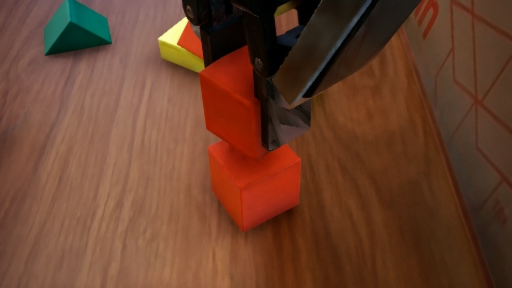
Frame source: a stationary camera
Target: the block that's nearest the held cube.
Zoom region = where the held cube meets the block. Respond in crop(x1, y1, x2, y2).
crop(140, 40, 350, 250)
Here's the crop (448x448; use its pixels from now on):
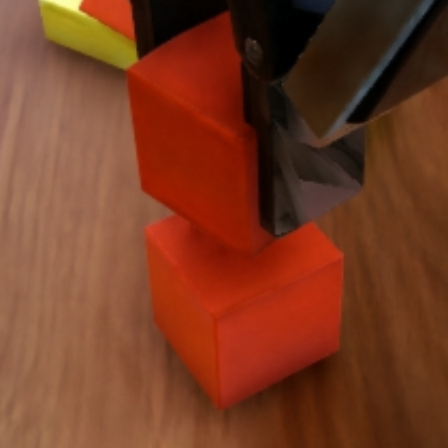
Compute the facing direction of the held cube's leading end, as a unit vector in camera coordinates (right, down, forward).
[0.04, 0.70, 0.71]
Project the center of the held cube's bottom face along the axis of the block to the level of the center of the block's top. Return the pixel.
[246, 226]
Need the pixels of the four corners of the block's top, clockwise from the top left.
[141, 226], [267, 171], [346, 255], [214, 318]
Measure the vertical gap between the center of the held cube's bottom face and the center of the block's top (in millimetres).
11
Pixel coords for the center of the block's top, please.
[242, 240]
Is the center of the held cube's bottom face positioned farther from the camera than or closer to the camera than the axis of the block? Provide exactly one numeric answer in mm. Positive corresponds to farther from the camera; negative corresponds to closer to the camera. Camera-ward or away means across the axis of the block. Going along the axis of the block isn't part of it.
4
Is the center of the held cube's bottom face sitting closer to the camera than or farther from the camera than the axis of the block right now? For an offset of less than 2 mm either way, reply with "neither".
Farther
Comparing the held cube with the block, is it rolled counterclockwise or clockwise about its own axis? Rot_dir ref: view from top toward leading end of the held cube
Counterclockwise
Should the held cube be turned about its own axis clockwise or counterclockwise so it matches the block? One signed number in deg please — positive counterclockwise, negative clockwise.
-15
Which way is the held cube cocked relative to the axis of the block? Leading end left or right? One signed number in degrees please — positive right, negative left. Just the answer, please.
1
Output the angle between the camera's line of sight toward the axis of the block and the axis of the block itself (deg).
44
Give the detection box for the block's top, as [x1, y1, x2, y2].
[141, 171, 346, 318]
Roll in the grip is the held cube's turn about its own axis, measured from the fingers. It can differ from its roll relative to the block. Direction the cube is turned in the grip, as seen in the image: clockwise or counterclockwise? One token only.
counterclockwise
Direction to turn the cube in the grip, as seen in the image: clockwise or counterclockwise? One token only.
clockwise
